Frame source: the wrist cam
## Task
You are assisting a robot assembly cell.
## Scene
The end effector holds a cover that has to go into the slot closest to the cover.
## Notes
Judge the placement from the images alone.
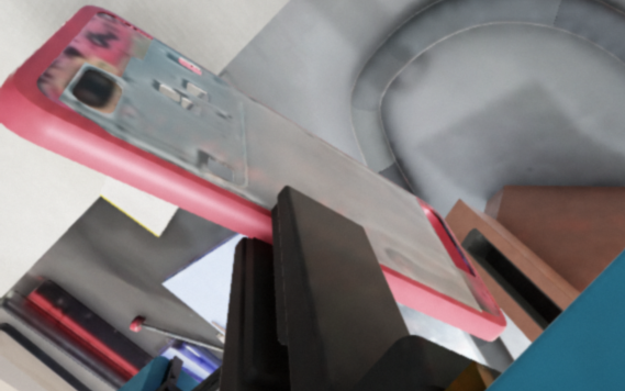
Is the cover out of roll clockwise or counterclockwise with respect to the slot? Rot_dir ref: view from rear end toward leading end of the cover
clockwise
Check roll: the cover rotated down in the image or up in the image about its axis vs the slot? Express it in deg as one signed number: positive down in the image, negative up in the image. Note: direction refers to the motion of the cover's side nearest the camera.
8
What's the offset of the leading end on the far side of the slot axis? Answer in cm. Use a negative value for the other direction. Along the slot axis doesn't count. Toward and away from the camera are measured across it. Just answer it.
0.9
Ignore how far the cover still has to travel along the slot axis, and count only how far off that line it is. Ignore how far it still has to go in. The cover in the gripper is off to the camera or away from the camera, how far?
Away from the camera, 9 mm.
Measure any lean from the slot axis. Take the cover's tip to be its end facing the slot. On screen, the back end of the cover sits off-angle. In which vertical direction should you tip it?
Down
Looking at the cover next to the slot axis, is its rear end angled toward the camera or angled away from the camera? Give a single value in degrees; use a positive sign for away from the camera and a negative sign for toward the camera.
4
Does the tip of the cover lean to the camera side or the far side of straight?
It leans to the camera side, by 4°.
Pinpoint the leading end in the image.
[466, 268]
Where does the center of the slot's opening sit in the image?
[522, 290]
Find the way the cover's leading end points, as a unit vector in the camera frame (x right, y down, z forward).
[0.69, 0.49, 0.53]
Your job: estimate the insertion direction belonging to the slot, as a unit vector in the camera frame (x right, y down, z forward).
[0.67, 0.44, 0.59]
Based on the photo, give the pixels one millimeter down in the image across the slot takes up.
2.5
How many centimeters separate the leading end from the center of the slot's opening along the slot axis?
2.6 cm
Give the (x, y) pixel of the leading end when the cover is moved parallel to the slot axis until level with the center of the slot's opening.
[505, 286]
